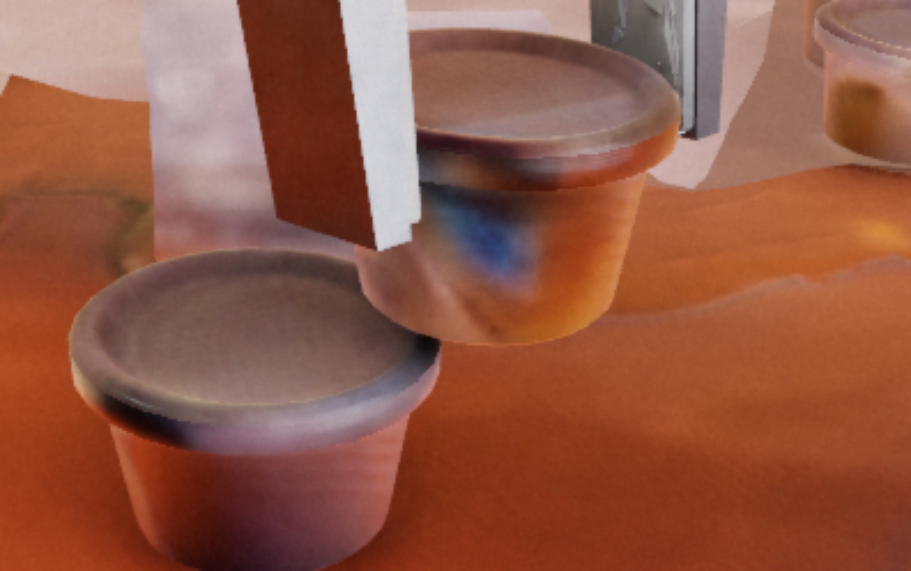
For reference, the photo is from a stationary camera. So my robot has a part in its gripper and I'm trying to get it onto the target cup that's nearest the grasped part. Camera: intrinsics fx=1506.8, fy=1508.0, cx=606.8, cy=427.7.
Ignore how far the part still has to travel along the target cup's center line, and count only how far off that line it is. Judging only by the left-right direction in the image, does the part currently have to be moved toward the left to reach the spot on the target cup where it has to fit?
Yes

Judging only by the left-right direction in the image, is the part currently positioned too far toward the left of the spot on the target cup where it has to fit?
No

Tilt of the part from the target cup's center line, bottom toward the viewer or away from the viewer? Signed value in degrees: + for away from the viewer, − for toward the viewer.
-1

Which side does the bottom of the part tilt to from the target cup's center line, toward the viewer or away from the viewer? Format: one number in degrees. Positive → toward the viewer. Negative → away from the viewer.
1

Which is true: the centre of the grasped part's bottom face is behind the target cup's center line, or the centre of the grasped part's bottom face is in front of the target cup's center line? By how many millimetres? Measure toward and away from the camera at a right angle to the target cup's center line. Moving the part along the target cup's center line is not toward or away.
Behind, 7.3 mm

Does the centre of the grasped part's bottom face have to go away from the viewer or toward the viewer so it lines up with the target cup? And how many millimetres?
Toward, 7.3 mm
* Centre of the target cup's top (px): (259, 322)
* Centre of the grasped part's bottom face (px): (487, 290)
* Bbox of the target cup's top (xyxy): [68, 244, 441, 419]
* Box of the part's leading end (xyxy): [359, 237, 613, 350]
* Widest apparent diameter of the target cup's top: 373 px
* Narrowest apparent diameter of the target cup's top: 175 px
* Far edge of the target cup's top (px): (271, 243)
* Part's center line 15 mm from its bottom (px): (493, 172)
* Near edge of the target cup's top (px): (244, 419)
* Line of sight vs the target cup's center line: 61°
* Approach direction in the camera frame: [-0.10, 0.84, 0.53]
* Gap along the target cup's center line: 1.3 mm
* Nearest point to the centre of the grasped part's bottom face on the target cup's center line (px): (259, 312)
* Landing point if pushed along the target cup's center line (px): (487, 299)
